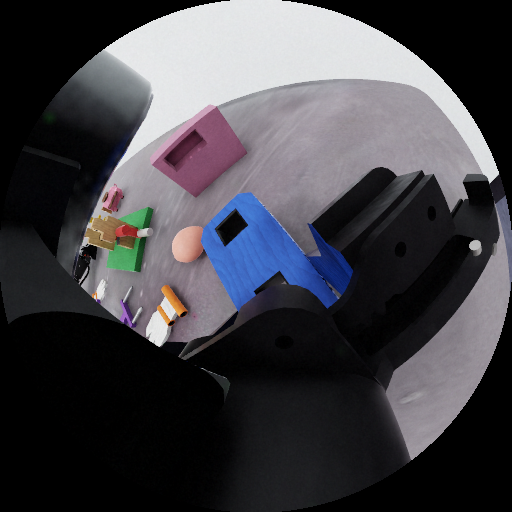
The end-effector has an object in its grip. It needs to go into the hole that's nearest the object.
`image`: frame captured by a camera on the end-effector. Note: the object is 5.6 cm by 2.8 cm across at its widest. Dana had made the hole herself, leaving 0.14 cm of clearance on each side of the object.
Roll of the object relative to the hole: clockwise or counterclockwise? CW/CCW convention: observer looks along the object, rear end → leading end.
counterclockwise
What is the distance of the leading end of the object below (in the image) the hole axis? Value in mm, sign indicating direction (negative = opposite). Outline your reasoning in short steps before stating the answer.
Leading end at [229, 217], hole at [185, 150]
Gap along the axis ≈ 135.9 mm
Pushed straight in, it lands at [186, 156]
Its miss has a component of 5.8 px down in the image
Scale that way ≈ 0.63 px/mm
Offset = 5.8 / 0.63 = 9.2 mm
Answer: 9.2
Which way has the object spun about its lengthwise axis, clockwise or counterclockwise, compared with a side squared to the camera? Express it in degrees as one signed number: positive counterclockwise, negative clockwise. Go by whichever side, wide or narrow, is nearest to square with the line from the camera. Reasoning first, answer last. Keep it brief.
Across its leading end, its midline runs from [212, 234] to [248, 199]
Square to the camera, that would run from [209, 231] to [250, 203]
So it's rolled about 15° counterclockwise
Answer: 15
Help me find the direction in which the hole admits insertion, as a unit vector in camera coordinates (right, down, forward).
[-0.53, -0.75, 0.40]
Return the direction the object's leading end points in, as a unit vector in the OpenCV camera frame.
[-0.52, -0.75, 0.40]
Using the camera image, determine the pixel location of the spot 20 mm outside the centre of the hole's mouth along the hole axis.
[189, 156]
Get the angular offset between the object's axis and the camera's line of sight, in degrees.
51°
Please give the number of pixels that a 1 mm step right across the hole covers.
0.7
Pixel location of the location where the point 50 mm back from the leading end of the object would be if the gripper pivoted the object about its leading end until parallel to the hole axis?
[261, 262]
